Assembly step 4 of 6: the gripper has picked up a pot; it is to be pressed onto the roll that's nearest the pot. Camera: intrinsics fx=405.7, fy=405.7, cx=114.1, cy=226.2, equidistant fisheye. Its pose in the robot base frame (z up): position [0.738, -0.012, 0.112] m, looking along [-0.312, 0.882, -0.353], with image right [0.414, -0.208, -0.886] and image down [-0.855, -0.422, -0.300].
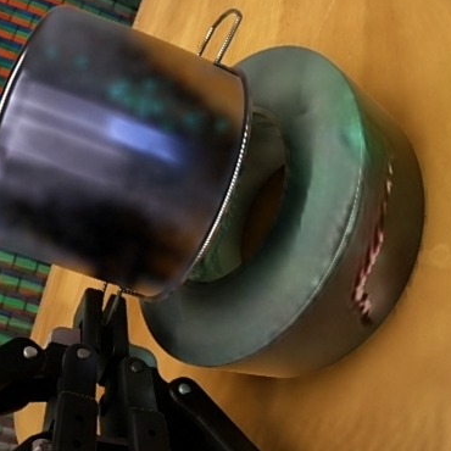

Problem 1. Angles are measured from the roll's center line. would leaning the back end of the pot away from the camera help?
no
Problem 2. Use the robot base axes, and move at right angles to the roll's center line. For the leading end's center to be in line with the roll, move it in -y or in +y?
+y
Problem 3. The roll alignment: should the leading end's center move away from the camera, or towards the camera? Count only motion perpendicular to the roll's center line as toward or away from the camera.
away
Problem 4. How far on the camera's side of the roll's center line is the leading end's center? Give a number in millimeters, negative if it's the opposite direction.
+5.7
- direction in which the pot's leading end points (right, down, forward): [0.93, 0.33, 0.15]
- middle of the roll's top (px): [219, 193]
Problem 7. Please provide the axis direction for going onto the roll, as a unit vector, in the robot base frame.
[0.00, 0.00, -1.00]
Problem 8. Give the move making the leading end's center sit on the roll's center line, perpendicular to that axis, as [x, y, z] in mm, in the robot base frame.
[0.1, 5.8, 0.0]
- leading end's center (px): [187, 182]
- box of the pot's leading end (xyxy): [139, 68, 253, 303]
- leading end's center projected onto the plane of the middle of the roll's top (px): [225, 198]
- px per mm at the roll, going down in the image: 2.4
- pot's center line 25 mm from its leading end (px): [126, 158]
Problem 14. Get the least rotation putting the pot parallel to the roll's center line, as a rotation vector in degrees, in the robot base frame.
[12, 4, 0]
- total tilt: 12°
